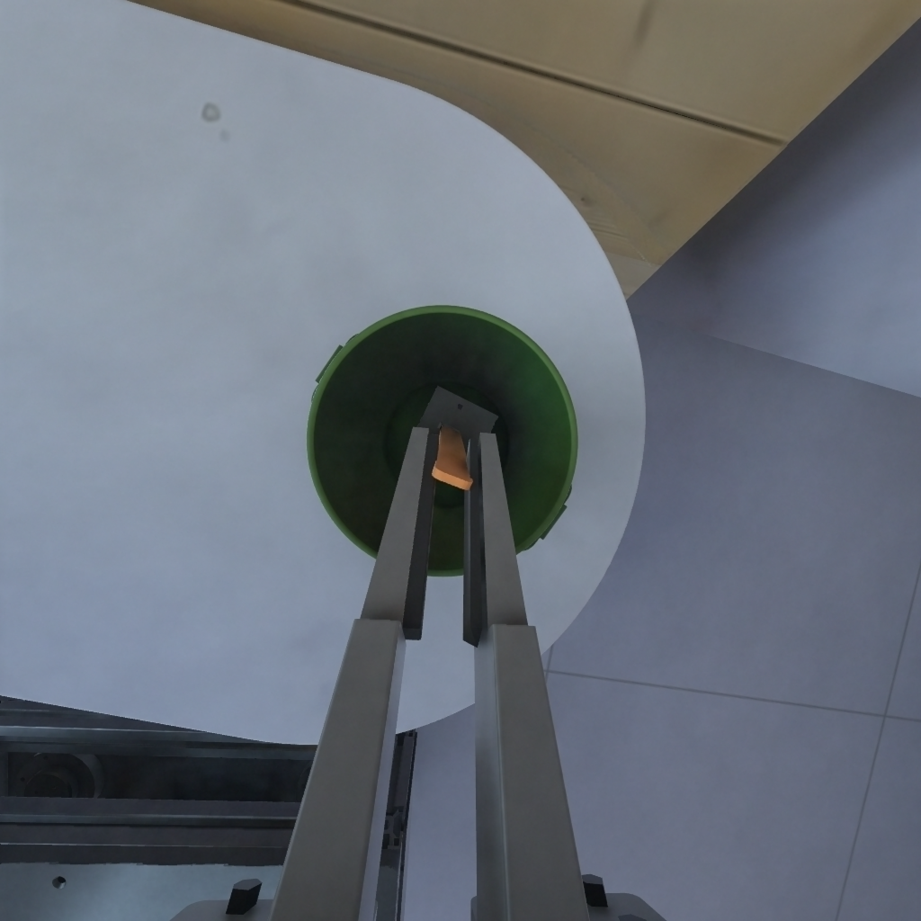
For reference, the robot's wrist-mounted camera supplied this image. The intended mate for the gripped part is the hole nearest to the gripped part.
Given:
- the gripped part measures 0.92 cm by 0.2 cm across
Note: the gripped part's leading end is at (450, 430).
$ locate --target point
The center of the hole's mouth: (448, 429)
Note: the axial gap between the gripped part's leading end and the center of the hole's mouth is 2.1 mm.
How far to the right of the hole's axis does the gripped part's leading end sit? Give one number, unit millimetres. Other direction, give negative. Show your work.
Leading end at (450, 430), hole at (448, 429)
Gap along the axis ≈ 2.1 mm
Pushed straight in, it lands at (450, 431)
Its miss has a component of 1.8 px to the right
Scale that way ≈ 2.09 px/mm
Offset = 1.8 / 2.09 = 0.9 mm
=> 0.9

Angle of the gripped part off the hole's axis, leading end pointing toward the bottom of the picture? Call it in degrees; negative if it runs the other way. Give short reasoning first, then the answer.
Leading end at (450, 430)
50 mm back along its center line: (451, 455)
If it were straight, that would be at (451, 421)
The difference has a component of 33.8 px toward the bottom of the picture
At about 3.36 px/mm, that's 33.8 / 3.36 = 10.1 mm
Its top leans asin(10.1 / 50) = 12° that way, so its leading end points toward the top of the picture
=> -12

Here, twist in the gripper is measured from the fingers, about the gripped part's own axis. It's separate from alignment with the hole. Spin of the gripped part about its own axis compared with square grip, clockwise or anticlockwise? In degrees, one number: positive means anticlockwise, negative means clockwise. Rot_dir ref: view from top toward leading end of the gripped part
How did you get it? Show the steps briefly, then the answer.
Across its leading end, its midline runs from (441, 427) to (459, 434)
Square in the fingers, that would run from (440, 430) to (460, 431)
So it's rolled about 18° clockwise
=> -18

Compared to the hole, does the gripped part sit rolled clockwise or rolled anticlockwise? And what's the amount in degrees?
anticlockwise, 4 degrees

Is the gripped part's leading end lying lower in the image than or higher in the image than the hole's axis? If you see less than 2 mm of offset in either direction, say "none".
none

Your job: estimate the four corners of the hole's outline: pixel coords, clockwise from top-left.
(440, 421), (460, 431), (457, 437), (437, 427)

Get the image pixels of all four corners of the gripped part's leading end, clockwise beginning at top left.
(442, 425), (460, 432), (458, 436), (440, 429)

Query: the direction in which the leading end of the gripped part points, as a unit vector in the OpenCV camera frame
[-0.04, -0.25, 0.97]

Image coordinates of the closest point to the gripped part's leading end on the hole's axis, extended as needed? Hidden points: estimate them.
(448, 429)
